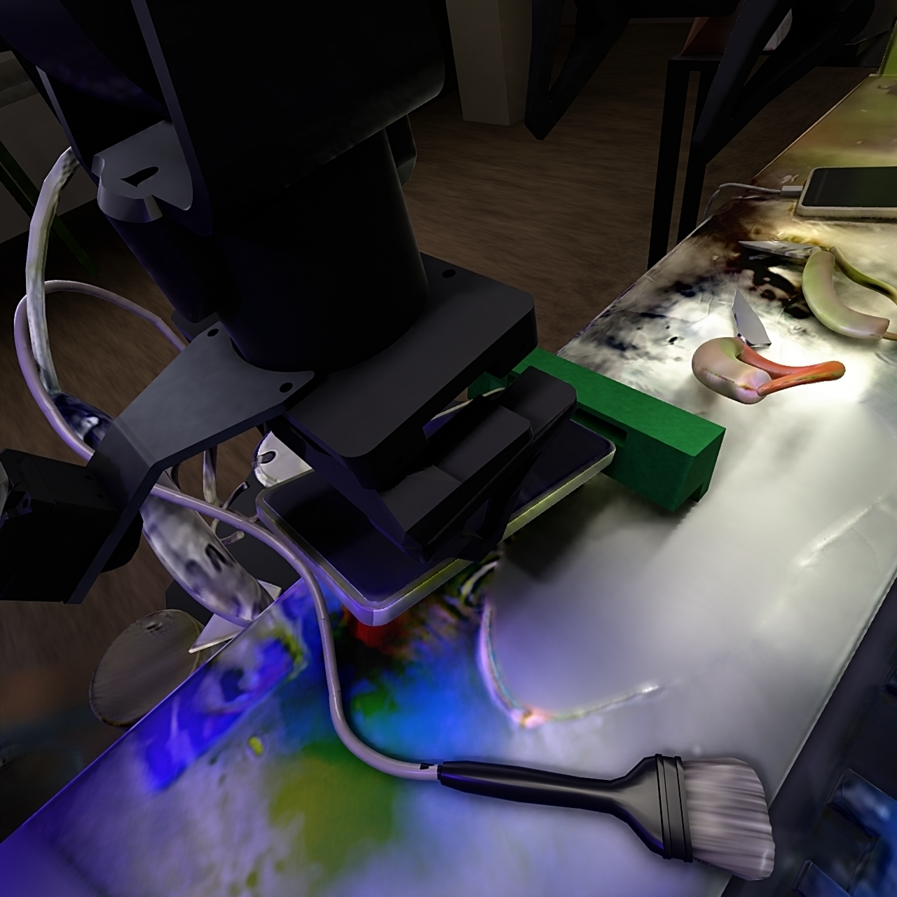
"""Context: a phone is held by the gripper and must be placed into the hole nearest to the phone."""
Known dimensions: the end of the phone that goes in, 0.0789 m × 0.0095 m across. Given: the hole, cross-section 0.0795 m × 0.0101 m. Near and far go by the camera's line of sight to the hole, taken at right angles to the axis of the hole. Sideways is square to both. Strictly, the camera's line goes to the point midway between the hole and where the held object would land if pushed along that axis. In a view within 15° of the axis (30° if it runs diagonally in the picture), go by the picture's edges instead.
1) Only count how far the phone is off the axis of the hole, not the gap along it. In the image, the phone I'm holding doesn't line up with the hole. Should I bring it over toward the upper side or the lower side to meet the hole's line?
upper
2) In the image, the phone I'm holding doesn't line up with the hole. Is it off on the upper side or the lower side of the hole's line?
lower
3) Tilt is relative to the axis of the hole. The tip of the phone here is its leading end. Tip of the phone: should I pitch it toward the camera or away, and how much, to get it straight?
Toward, 3°
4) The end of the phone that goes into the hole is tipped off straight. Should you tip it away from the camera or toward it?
toward
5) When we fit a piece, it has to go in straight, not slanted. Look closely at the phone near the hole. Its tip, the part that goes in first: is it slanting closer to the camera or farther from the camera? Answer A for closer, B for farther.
B
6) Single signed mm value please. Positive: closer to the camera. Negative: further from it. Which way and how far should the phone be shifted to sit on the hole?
4.6
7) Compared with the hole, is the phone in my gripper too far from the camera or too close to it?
It's too far from the camera.
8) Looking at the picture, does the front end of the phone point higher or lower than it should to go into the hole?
lower
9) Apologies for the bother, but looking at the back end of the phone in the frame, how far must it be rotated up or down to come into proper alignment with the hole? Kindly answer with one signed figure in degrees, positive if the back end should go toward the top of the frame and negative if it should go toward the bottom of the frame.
-2°
